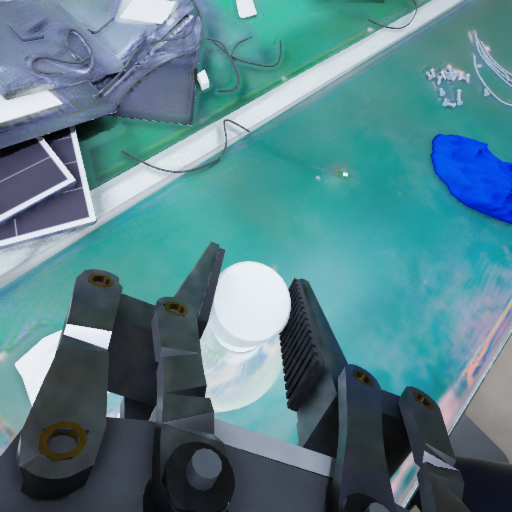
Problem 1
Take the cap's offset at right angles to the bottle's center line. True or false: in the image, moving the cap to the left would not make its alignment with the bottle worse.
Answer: False
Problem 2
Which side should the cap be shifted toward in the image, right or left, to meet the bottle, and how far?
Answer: Right, 2.8 mm
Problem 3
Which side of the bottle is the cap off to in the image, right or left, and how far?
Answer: Left, 2.8 mm
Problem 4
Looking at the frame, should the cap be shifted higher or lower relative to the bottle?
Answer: Higher
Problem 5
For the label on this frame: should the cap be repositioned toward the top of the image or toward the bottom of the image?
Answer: Top
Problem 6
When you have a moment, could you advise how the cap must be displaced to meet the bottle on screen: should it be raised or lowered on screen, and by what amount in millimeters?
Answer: Raised, 1.3 mm
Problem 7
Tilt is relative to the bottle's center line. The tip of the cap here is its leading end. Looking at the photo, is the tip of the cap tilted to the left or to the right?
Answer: To the left.
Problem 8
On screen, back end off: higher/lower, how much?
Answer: Lower, 7.2°
